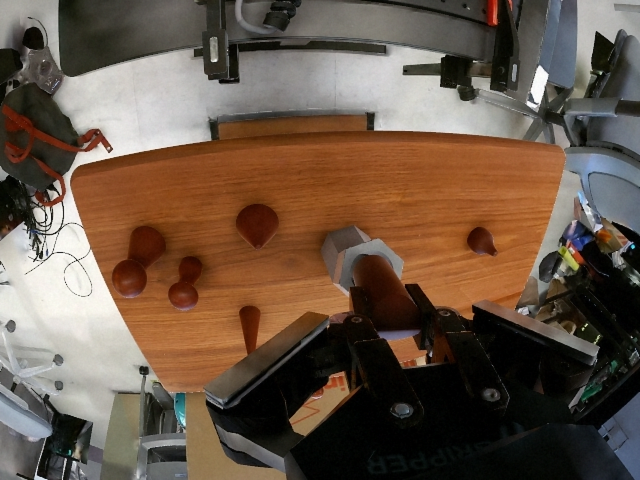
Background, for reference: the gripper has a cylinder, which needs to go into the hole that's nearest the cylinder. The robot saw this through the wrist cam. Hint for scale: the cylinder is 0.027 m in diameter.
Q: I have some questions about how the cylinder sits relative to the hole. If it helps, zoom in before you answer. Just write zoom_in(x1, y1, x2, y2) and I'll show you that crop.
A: zoom_in(260, 170, 450, 360)
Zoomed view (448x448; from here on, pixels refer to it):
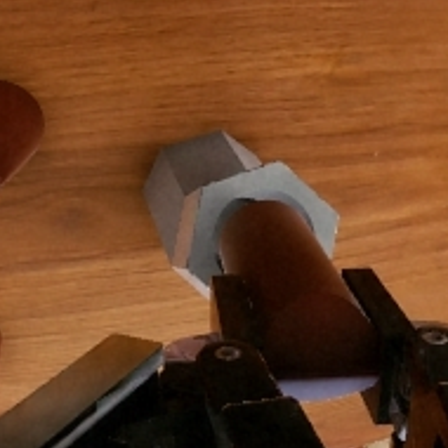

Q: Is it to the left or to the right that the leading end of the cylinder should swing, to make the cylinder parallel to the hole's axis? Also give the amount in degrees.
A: left, 3°

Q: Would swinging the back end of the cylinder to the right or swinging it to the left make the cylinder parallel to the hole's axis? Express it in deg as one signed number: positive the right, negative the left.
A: 3

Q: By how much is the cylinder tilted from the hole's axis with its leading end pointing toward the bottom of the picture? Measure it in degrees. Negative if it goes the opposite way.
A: -22
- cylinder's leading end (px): (264, 243)
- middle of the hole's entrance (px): (264, 241)
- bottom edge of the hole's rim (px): (265, 294)
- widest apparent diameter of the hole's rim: 106 px
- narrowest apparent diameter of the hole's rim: 102 px
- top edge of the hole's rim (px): (264, 188)
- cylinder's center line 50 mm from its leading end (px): (298, 321)
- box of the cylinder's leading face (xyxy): [218, 199, 309, 286]
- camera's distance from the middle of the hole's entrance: 21.9 cm
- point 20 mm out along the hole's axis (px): (280, 240)
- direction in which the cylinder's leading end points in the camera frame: [0.01, -0.25, 0.97]
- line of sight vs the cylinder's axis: 23°

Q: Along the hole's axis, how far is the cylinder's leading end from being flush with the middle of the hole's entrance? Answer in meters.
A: Can't tell exactly when looking along the axis: roughly 0.0070 to 0.0300 m. A side view would settle it.
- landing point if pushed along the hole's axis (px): (256, 244)
